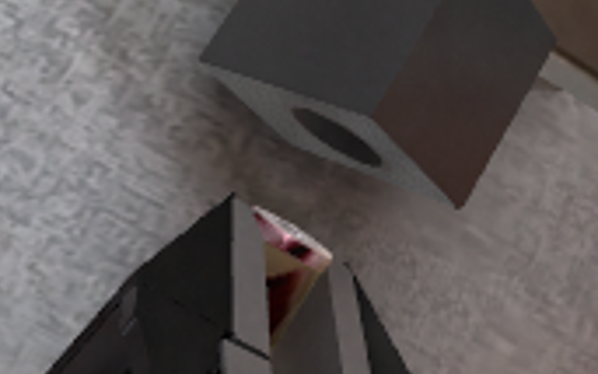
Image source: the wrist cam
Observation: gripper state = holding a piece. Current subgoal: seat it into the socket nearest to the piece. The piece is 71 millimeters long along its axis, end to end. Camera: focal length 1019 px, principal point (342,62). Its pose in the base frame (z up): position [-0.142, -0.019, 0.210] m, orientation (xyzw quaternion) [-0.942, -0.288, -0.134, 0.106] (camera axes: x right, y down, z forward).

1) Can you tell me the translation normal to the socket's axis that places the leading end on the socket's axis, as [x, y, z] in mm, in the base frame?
[-0.9, 0.0, -3.9]
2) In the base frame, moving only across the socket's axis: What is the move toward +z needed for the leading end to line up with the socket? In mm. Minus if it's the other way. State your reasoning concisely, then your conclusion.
Move to the right ≈ -1.8 mm, along [0.97, 0.00, 0.24]
Move further from the camera ≈ 3.5 mm, along [0.24, 0.00, -0.97]
z: -1.8 × 0.24 + 3.5 × -0.97 = -3.8 mm
Answer: -3.8
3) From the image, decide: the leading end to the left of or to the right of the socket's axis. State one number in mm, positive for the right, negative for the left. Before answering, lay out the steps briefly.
Leading end at (291,228), socket at (336,137)
Gap along the axis ≈ 19.0 mm
Pushed straight in, it lands at (346,138)
Its miss has a component of 9.9 px to the right
Scale that way ≈ 5.49 px/mm
Offset = 9.9 / 5.49 = 1.8 mm
Answer: 1.8
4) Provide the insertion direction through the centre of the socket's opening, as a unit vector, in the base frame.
[0.00, 1.00, 0.00]
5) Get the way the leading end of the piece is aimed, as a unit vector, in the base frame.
[-0.05, 0.98, 0.19]
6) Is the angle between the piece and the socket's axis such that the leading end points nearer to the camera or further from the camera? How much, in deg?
11 degrees nearer
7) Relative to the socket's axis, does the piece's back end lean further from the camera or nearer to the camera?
further
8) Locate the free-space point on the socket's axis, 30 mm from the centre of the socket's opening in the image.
(248,278)
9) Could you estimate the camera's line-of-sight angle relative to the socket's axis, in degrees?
78
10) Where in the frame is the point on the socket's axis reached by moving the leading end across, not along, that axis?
(281,225)
